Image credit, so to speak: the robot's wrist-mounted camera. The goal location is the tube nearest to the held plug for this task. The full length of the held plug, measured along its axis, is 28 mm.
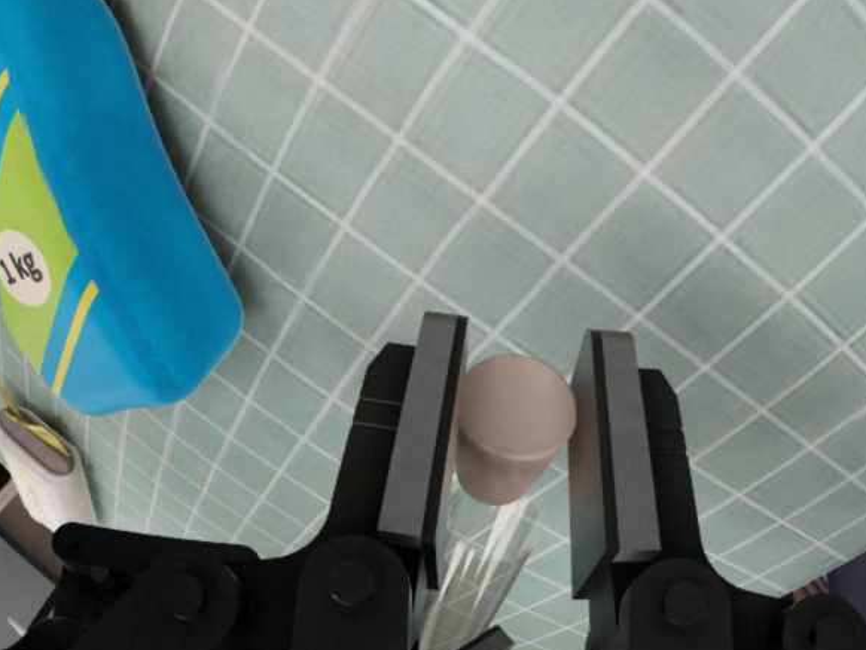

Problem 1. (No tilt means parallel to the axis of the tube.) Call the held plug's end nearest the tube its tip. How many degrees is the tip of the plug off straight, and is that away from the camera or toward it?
14°, away from the camera
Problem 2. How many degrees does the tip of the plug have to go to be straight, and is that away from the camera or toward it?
14°, toward the camera
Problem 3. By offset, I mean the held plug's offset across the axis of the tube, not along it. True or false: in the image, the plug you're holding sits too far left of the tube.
True
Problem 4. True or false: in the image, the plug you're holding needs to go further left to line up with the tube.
False
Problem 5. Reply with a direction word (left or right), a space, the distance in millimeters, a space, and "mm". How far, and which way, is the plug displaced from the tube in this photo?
left 3 mm
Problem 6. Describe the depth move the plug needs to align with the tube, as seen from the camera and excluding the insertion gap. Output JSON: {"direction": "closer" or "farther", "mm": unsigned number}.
{"direction": "closer", "mm": 7}
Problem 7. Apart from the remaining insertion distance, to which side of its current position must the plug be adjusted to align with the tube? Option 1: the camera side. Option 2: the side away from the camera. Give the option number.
1
